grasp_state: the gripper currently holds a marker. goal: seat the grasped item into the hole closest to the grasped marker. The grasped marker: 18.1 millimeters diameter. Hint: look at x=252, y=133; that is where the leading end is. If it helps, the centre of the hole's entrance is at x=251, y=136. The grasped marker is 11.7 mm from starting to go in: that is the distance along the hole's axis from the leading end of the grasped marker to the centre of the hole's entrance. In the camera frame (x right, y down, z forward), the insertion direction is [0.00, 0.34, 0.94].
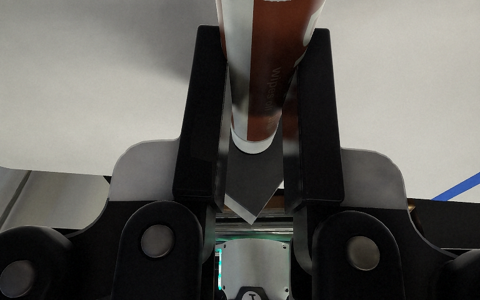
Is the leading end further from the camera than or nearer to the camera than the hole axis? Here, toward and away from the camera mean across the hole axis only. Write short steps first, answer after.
Leading end at x=252, y=133, hole at x=251, y=136
Gap along the axis ≈ 11.7 mm
Pushed straight in, it lands at x=251, y=143
Its miss has a component of 6.9 px nearer to the camera
Scale that way ≈ 1.93 px/mm
Offset = 6.9 / 1.93 = 3.6 mm
Final answer: Nearer
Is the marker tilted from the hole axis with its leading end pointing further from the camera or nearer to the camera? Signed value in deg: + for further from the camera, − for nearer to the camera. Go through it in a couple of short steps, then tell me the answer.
If it were straight, the marker would be seen about 24° from end-on
It's seen about 17° from end-on
Its back end leans 24 - 17 = 7° nearer to the camera, so its leading end points further from the camera
Final answer: 7
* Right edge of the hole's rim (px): x=271, y=138
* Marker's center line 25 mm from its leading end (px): x=255, y=111
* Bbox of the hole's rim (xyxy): [232, 118, 271, 155]
